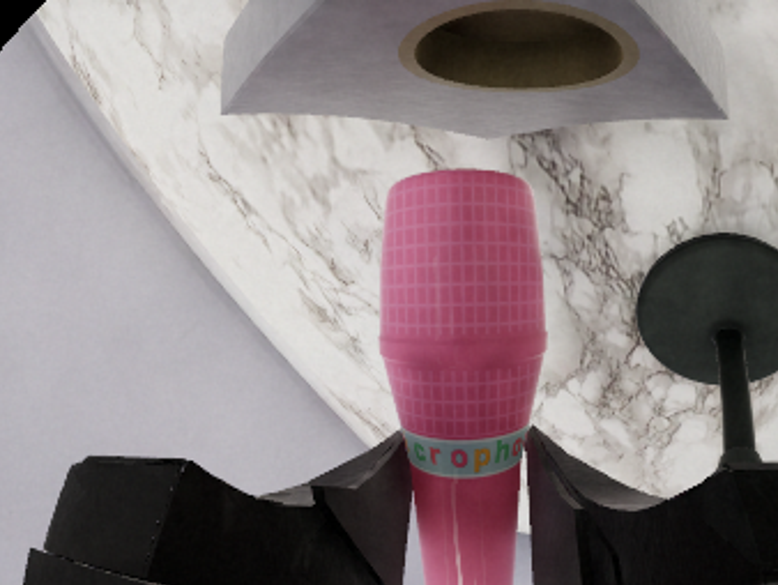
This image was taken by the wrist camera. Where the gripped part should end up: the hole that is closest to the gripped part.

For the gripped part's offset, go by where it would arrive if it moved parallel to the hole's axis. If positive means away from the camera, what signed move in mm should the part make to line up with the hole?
-29.4 mm
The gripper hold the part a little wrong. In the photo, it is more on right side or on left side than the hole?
Left side
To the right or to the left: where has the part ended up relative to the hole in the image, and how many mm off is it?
To the left, 14.7 mm
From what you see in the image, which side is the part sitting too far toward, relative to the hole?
The left
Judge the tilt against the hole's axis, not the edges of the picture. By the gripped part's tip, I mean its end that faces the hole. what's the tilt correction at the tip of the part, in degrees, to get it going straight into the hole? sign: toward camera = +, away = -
+4°
